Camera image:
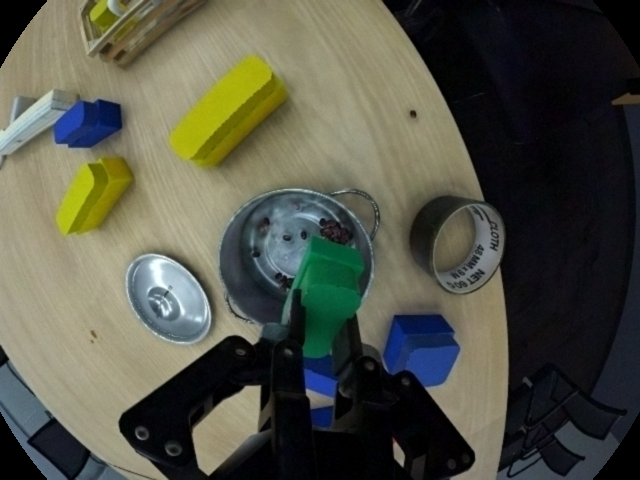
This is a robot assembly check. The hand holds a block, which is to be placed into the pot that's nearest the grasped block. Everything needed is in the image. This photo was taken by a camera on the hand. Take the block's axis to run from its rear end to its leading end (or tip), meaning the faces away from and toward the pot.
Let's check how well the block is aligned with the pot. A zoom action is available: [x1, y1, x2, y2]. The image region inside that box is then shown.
[110, 20, 480, 390]
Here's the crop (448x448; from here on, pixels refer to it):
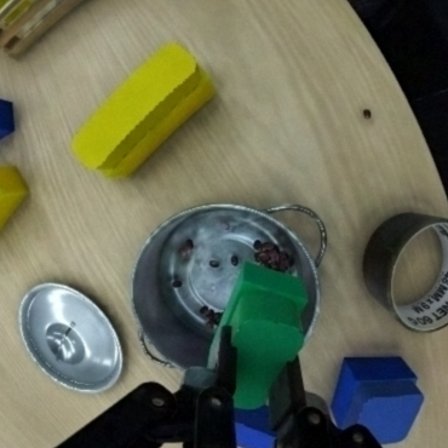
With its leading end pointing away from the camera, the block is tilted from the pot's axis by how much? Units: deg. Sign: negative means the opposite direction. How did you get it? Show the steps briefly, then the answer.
If it were straight, the block would be seen about 25° from end-on
It's seen about 39° from end-on
Its rear end leans 39 - 25 = 14° farther from the camera, so its leading end points closer to the camera
Answer: -14
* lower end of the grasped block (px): (252, 317)
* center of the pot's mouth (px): (223, 303)
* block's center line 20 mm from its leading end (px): (252, 343)
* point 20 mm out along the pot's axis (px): (220, 316)
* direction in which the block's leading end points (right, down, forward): [-0.01, -0.48, 0.87]
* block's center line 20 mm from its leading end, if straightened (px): (253, 335)
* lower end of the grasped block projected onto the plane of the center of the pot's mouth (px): (251, 301)
